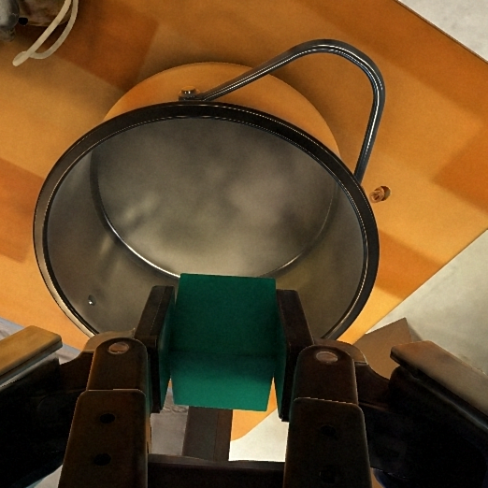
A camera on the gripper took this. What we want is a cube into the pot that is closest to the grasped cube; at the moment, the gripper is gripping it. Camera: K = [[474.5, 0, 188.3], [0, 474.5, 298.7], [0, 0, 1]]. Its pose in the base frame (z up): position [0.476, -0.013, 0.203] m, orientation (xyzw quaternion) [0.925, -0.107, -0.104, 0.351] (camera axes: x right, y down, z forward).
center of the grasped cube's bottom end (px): (226, 306)
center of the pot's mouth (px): (199, 275)
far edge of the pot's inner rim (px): (190, 373)
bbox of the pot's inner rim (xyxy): [44, 118, 365, 374]
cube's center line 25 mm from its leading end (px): (221, 371)
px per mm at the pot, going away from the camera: 2.0
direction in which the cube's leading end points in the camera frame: [0.11, -0.74, 0.66]
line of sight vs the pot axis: 40°
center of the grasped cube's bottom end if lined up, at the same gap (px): (192, 323)
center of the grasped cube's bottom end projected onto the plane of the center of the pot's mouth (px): (230, 258)

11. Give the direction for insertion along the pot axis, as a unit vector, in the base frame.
[0.00, 0.00, -1.00]

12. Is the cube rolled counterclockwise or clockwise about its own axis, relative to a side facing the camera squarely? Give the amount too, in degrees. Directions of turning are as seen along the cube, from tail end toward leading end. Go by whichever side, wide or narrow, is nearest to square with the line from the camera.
counterclockwise, 1°

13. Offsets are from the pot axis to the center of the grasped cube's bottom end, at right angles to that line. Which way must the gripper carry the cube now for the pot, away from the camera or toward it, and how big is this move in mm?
Away from the camera, 9.8 mm.

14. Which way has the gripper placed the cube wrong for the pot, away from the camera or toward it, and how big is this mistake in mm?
Toward the camera, 9.8 mm.

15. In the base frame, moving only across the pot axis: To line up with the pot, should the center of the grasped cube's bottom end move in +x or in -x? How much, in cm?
-x, 1.32 cm

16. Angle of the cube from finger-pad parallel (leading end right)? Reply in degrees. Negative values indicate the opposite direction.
2

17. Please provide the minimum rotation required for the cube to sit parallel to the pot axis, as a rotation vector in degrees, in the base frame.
[-6, 1, 0]

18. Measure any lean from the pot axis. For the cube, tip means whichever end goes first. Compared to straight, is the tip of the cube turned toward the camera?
Yes

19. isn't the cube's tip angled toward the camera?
yes
